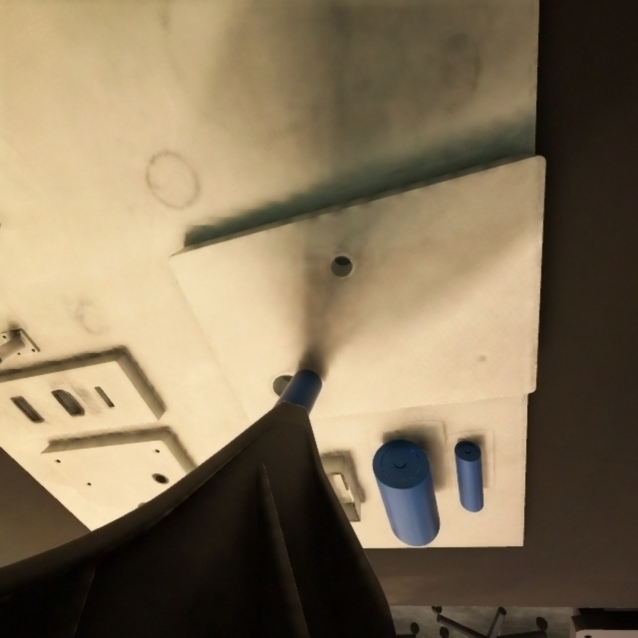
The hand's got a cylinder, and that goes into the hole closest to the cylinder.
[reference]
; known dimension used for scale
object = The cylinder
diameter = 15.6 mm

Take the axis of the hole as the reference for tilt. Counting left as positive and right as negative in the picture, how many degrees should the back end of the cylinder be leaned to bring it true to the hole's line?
-10°

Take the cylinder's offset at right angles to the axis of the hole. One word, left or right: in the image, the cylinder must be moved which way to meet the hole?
left

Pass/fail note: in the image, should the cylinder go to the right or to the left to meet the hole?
To the left

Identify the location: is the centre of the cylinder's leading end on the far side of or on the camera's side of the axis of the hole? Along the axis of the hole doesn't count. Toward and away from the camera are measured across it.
camera's side

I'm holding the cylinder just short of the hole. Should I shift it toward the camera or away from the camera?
I should shift it away from the camera.

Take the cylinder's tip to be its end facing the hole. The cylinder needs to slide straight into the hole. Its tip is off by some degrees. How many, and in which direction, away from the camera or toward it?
5 degrees, away from the camera.

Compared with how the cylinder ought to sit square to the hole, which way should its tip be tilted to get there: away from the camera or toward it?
Toward it
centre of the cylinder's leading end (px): [307, 382]
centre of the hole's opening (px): [288, 387]
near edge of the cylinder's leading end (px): [311, 370]
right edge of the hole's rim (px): [304, 392]
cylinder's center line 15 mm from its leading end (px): [298, 399]
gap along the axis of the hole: 3 mm
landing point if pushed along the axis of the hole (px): [308, 378]
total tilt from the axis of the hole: 12 degrees
